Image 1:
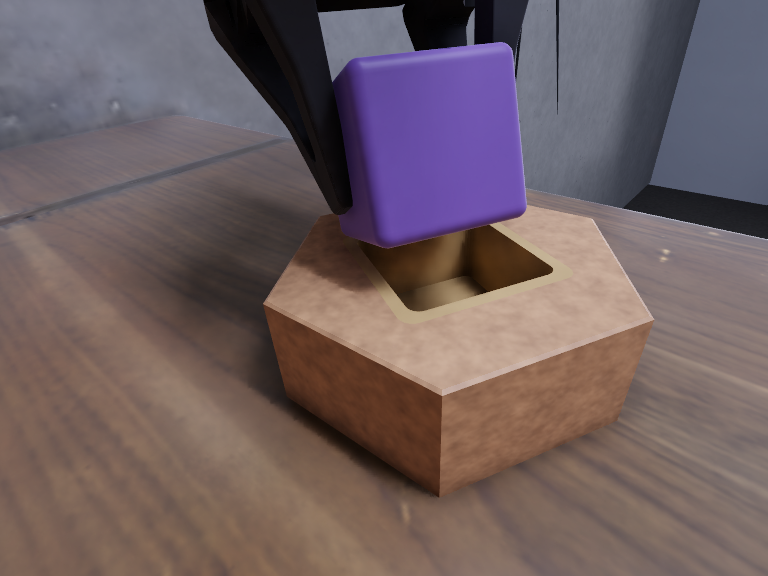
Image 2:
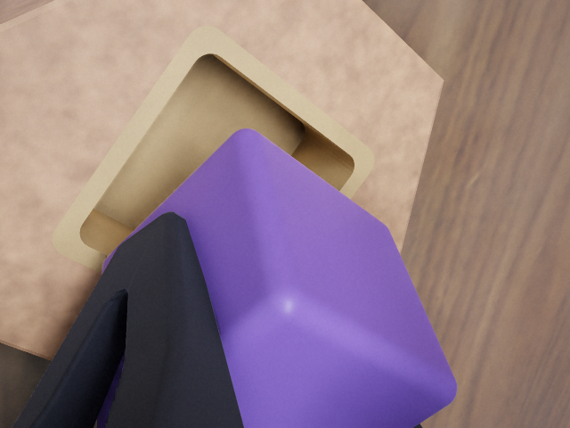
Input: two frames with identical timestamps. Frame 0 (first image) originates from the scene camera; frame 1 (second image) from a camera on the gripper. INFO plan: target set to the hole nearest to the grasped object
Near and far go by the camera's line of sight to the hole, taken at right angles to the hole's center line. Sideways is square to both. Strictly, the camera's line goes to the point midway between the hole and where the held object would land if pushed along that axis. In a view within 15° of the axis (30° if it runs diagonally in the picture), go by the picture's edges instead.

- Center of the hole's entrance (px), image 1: x=447, y=254
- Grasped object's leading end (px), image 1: x=426, y=228
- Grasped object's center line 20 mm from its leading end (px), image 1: x=415, y=156
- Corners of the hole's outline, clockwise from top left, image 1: x=354, y=240, x=472, y=213, x=558, y=271, x=411, y=314
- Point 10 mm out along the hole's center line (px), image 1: x=448, y=223
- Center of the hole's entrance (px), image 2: x=226, y=198
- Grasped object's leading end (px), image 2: x=248, y=241
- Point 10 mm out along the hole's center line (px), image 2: x=244, y=218
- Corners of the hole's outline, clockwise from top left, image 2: x=206, y=45, x=360, y=163, x=243, y=320, x=72, y=238
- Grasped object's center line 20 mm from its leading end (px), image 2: x=264, y=319
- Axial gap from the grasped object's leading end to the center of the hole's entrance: 8.1 mm
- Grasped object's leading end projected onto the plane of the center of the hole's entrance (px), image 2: x=234, y=224
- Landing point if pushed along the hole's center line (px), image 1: x=426, y=252
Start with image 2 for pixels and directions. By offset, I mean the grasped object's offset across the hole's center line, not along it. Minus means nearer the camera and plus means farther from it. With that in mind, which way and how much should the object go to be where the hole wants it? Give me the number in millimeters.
-5.9 mm
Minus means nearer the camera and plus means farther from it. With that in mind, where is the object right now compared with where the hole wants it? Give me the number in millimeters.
+5.9 mm
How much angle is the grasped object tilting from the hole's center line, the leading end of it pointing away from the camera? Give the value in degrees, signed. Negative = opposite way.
-6
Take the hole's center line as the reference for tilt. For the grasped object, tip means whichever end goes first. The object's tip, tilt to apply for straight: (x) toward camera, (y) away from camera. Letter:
y
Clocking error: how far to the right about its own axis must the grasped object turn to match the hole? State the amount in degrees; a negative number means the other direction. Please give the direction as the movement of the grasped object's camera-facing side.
-1
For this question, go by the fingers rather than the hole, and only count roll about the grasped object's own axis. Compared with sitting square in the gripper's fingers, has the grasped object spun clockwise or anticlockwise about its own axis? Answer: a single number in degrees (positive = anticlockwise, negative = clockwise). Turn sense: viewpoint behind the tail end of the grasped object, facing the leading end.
+1
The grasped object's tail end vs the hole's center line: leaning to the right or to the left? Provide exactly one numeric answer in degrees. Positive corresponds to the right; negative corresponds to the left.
-19
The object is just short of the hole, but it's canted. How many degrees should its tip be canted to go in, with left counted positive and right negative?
+19°
